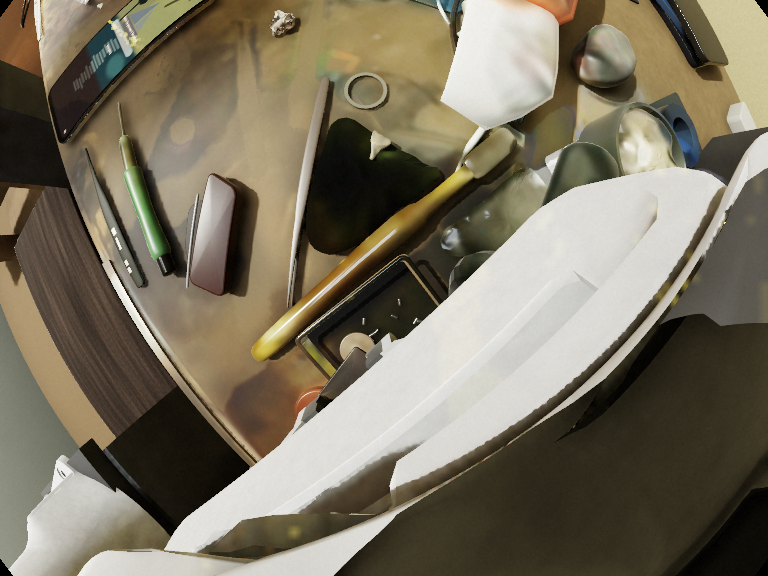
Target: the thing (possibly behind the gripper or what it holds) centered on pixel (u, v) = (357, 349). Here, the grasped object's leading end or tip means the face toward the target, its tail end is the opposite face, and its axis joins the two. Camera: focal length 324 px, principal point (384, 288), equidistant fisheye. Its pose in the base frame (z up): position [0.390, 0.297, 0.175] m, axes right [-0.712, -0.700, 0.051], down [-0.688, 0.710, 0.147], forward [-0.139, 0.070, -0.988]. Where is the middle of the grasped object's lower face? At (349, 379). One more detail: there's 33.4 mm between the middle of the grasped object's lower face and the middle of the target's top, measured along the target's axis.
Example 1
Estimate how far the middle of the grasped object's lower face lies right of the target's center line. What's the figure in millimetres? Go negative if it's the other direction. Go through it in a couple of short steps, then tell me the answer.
Leading end at (349, 379), target at (357, 349)
Gap along the axis ≈ 33.4 mm
Pushed straight on, it lands at (352, 354)
Its miss has a component of 4.6 px left
Scale that way ≈ 1.81 px/mm
Offset = 4.6 / 1.81 = 2.5 mm
Answer: -2.5
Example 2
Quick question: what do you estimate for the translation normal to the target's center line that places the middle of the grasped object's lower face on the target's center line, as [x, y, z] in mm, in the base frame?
[-0.3, -3.8, 0.0]
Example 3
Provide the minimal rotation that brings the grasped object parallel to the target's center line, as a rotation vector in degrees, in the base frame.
[0, 1, 0]
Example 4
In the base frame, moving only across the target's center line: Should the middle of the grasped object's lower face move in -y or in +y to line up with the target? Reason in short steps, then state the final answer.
Move right ≈ 2.5 mm, along [-0.79, -0.61, 0.00]
Move away from the camera ≈ -2.8 mm, along [-0.61, 0.79, 0.00]
y: 2.5 × -0.61 + -2.8 × 0.79 = -3.7 mm
Answer: -y
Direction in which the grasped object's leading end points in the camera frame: [-0.07, -0.16, 0.99]
